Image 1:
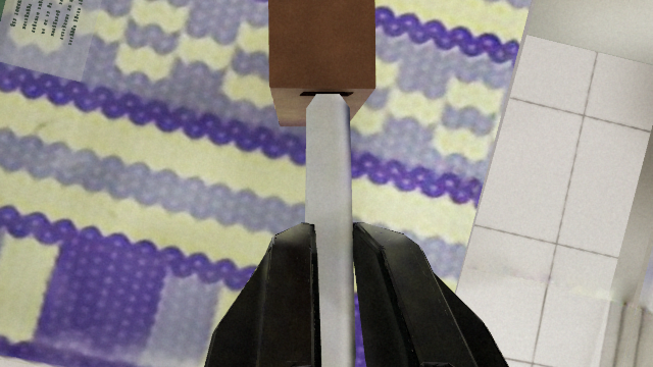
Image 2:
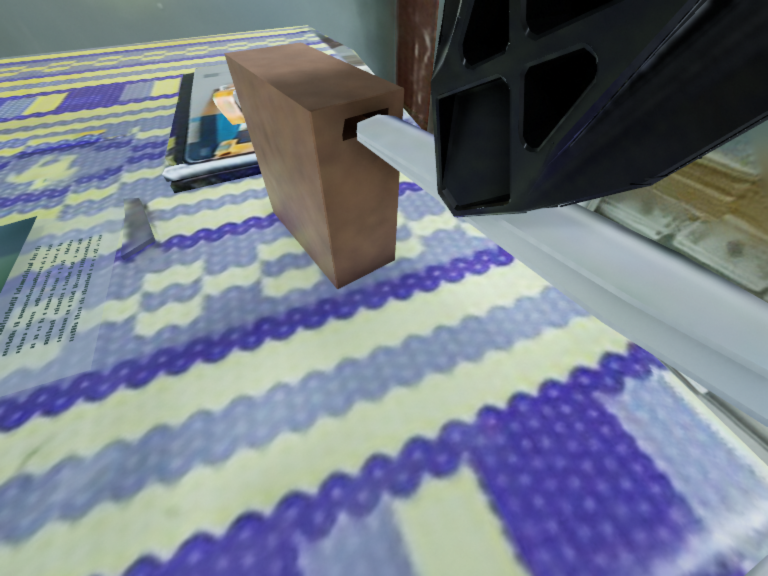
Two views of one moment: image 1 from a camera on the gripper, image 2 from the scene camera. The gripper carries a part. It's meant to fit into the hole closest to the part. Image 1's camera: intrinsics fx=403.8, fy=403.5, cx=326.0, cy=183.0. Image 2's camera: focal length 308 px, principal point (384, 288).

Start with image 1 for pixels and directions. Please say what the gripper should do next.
Turn the part 6 deg clockwise, as seen from its tail end. Then guide it straight in.

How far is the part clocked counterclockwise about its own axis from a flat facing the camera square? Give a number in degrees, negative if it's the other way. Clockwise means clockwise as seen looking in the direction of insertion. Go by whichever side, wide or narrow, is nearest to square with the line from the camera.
2

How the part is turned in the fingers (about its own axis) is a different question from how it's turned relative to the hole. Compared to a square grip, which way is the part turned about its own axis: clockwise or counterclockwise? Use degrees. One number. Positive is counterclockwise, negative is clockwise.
6
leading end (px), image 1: (327, 94)
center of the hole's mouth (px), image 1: (326, 94)
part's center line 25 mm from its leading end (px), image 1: (328, 194)
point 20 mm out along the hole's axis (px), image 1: (327, 173)
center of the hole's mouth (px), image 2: (365, 124)
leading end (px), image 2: (367, 122)
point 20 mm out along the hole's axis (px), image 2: (420, 156)
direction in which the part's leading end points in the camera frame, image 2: [-0.59, -0.62, 0.52]
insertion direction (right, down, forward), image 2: [-0.59, -0.62, 0.52]
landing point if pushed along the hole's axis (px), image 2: (367, 122)
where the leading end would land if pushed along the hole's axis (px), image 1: (327, 93)

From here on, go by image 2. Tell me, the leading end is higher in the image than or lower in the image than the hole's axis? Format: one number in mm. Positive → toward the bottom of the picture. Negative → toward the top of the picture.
0
